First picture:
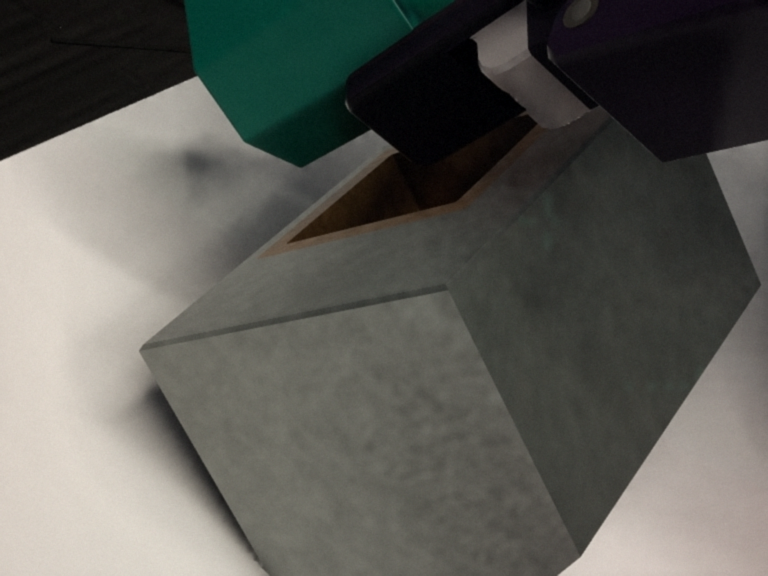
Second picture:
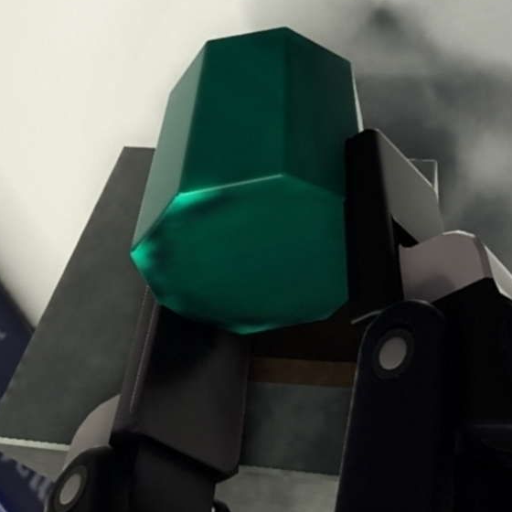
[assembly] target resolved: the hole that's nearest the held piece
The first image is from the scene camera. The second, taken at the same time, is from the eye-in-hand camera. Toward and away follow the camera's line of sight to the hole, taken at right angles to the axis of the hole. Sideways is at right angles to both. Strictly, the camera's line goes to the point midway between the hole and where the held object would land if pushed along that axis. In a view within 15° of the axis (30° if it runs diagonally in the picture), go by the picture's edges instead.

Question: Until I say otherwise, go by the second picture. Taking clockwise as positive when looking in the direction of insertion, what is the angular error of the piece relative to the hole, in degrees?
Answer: -14°
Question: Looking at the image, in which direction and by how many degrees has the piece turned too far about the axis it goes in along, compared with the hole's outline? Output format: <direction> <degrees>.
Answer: counterclockwise 14
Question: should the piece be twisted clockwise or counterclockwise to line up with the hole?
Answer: clockwise
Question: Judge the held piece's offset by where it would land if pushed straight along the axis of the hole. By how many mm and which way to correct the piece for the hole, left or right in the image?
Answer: 1 mm right
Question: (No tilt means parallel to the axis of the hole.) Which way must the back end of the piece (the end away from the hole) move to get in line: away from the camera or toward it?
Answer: Toward it
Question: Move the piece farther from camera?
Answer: Yes
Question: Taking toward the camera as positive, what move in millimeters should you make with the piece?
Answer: -2 mm
